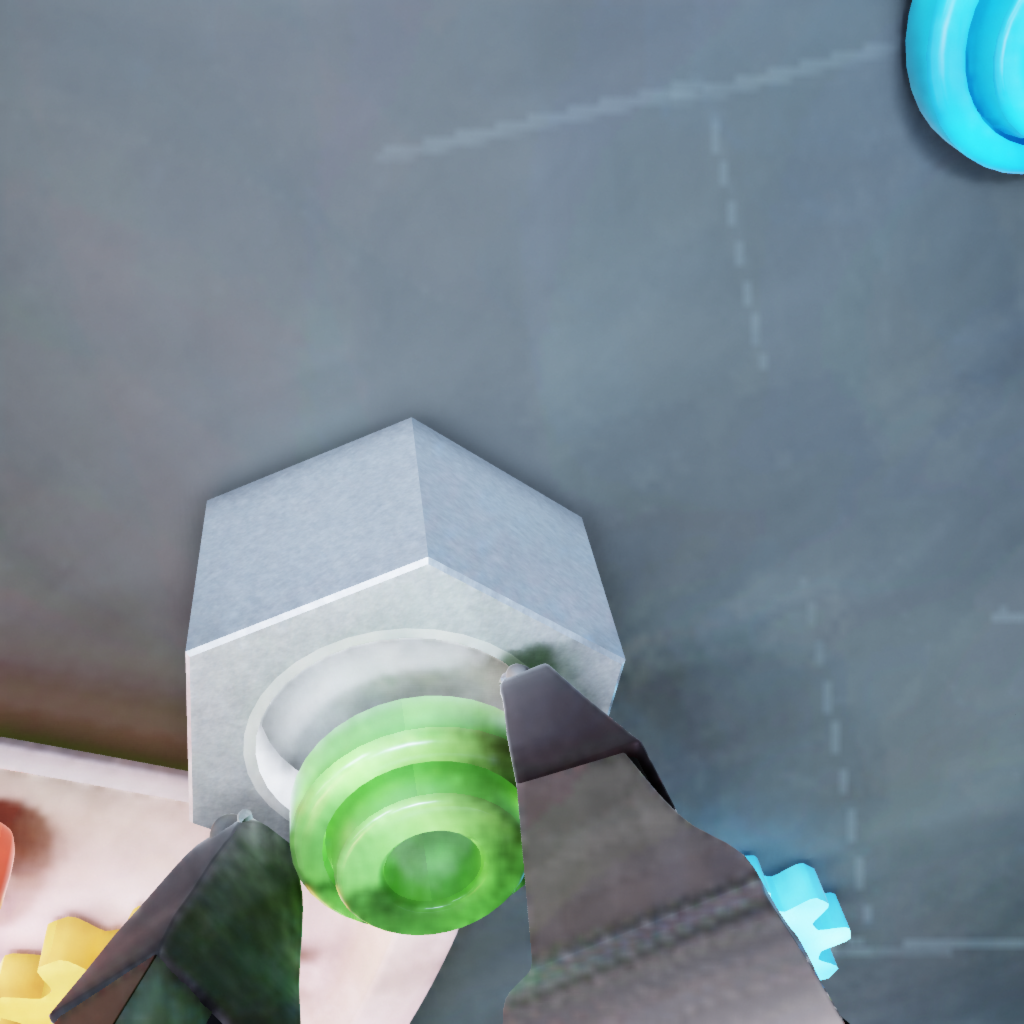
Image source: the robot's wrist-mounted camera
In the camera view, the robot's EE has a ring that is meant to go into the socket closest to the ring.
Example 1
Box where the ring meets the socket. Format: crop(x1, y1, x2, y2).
crop(80, 404, 700, 1024)
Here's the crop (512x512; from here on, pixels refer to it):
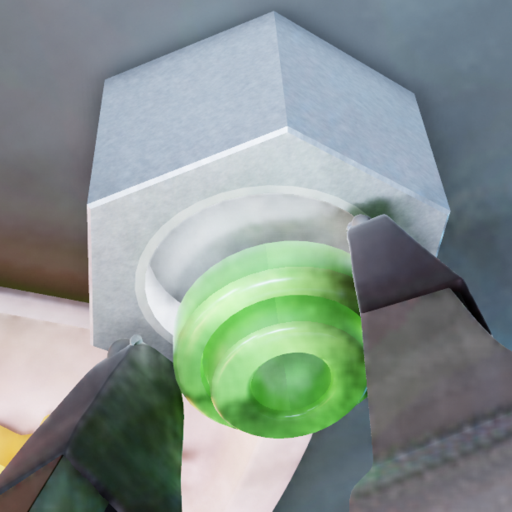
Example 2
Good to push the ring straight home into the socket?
No. Tilt the ring's rear end 2° to the left and 6° further from the camera, pivoting on its leading end. Move the ring 0.2 cm to the left and 0.4 cm nearer to the camera. Then push it straight in.
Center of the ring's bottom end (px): (282, 322)
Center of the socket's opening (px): (266, 282)
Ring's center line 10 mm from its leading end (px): (289, 370)
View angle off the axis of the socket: 49°
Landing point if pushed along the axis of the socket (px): (279, 297)
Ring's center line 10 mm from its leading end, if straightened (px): (286, 375)
